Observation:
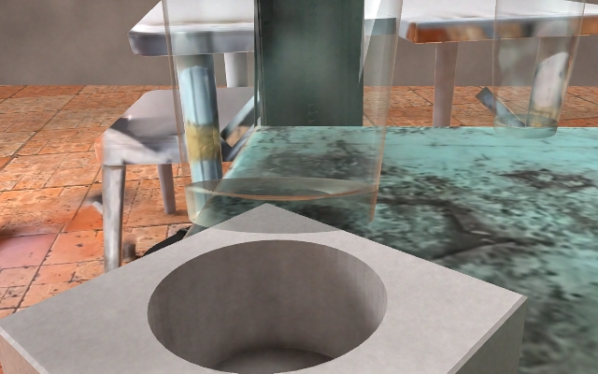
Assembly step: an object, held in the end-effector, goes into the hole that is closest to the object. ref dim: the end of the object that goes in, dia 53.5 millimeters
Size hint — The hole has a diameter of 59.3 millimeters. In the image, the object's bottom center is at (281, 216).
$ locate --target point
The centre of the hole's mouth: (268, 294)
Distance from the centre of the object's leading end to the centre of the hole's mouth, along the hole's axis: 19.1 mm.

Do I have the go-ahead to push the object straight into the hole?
Not yet. Swing the object's rear end 3.4° to the left and 15.2° toward the viewer, pivoting on its bottom. Shift the object 4 mm to the left and 4 mm toward the viewer. Then slide it straight in.
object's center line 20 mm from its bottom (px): (282, 135)
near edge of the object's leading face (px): (285, 235)
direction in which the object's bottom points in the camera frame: [-0.02, 0.99, 0.11]
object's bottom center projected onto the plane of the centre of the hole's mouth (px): (284, 283)
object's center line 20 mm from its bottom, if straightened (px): (277, 139)
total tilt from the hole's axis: 15.6°
